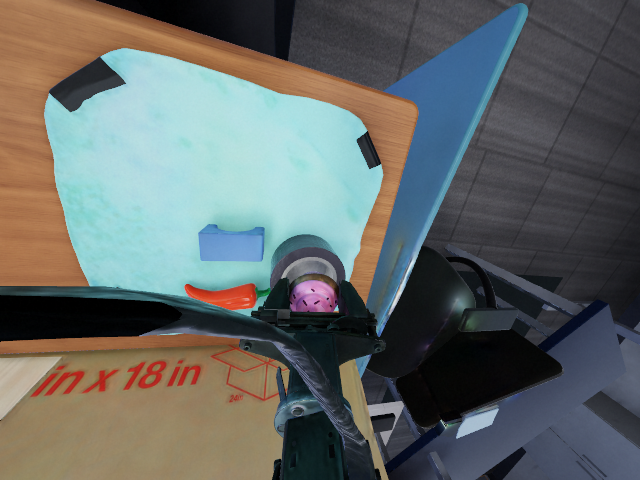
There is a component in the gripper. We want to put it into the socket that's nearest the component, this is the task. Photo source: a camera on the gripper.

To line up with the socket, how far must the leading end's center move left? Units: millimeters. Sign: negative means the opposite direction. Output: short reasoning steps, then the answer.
Leading end at (313, 282), socket at (309, 282)
Gap along the axis ≈ 2.6 mm
Pushed straight in, it lands at (312, 281)
Its miss has a component of 3.5 px right
Scale that way ≈ 0.92 px/mm
Offset = 3.5 / 0.92 = 3.8 mm
=> 3.8
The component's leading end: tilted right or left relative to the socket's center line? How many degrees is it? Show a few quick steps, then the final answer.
Leading end at (313, 282)
30 mm back along its center line: (313, 301)
If it were straight, that would be at (318, 300)
The difference has a component of 5.1 px left
At about 1.07 px/mm, that's 5.1 / 1.07 = 4.8 mm
Its rear end leans asin(4.8 / 30) = 9° that way, so its leading end points right
=> Right, 9°
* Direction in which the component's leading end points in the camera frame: [-0.04, -0.37, 0.93]
